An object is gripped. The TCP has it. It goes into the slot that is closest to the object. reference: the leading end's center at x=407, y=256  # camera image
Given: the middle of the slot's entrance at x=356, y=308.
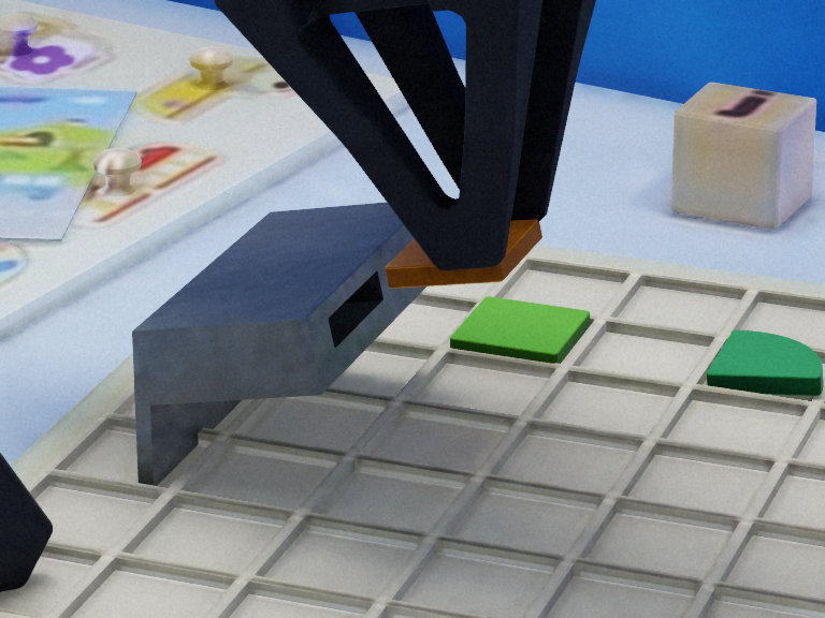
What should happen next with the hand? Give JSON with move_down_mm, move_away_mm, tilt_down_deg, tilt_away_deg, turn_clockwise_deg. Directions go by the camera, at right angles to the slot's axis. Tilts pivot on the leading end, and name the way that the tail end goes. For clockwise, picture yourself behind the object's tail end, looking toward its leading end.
{"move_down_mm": 10.2, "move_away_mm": -10.0, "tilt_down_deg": -1, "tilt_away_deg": 0, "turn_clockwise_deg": 1}
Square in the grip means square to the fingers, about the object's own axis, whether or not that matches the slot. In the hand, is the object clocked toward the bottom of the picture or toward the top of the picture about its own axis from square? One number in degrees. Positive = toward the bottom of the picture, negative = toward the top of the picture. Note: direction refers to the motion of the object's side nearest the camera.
0
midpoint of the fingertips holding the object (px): x=492, y=244
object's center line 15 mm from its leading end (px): x=473, y=252
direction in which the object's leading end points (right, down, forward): [-0.91, 0.05, 0.41]
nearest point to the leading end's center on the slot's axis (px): x=392, y=306
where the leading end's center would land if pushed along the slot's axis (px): x=372, y=258
